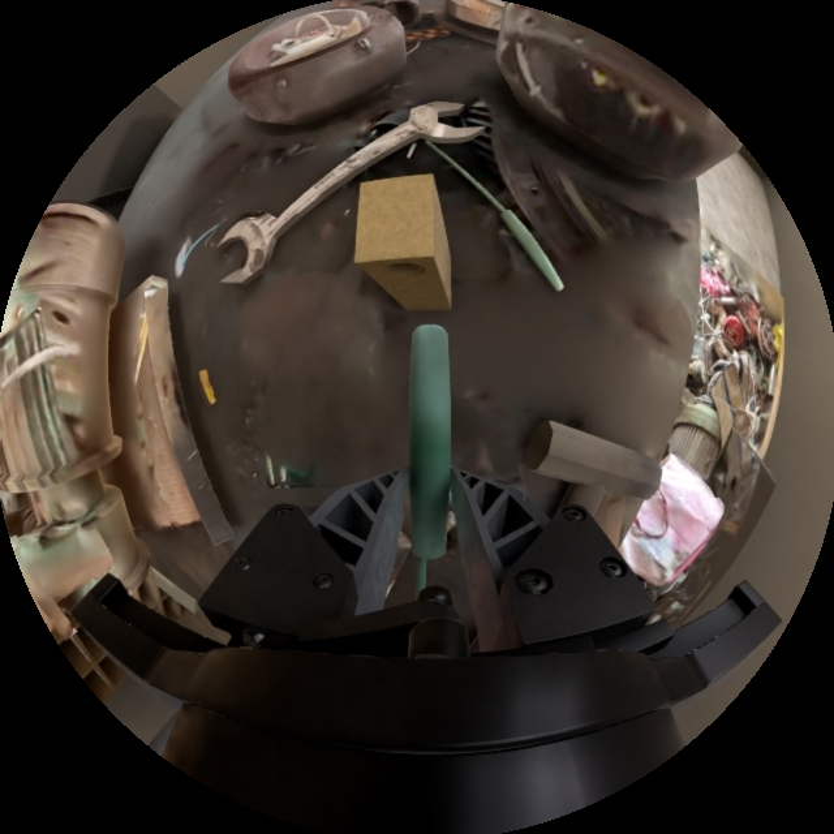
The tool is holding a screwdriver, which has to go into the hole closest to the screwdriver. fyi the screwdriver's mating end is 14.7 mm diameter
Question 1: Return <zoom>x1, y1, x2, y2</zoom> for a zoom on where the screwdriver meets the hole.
<zoom>320, 200, 560, 440</zoom>
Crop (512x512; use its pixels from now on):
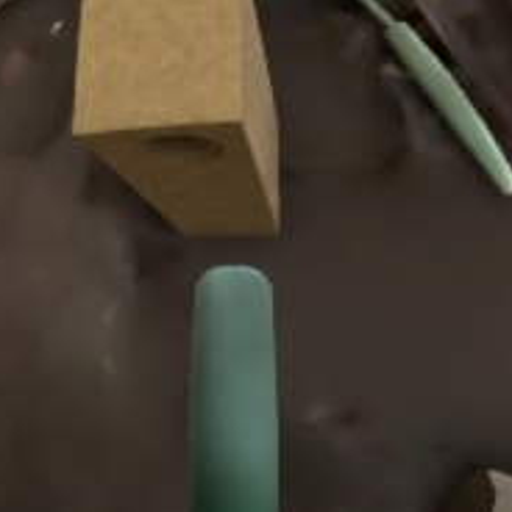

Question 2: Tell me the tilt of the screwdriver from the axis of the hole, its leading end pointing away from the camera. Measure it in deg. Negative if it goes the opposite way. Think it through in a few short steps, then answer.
If it were straight, the screwdriver would be seen about 81° from end-on
It's seen about 73° from end-on
Its tail end leans 81 - 73 = 8° nearer to the camera, so its leading end points further from the camera
Answer: 8

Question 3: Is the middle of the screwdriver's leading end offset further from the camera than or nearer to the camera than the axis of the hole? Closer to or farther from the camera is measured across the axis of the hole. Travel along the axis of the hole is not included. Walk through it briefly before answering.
Leading end at (233, 269), hole at (178, 150)
Gap along the axis ≈ 22.0 mm
Pushed straight in, it lands at (233, 158)
Its miss has a component of 7.4 px further from the camera
Scale that way ≈ 1.71 px/mm
Offset = 7.4 / 1.71 = 4.3 mm
Answer: Further
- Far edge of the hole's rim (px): (180, 164)
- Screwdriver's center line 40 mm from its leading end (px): (232, 484)
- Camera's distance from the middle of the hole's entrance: 11.9 cm
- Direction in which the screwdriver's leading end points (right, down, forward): [0.01, -1.00, -0.02]
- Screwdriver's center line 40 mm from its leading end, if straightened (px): (231, 481)
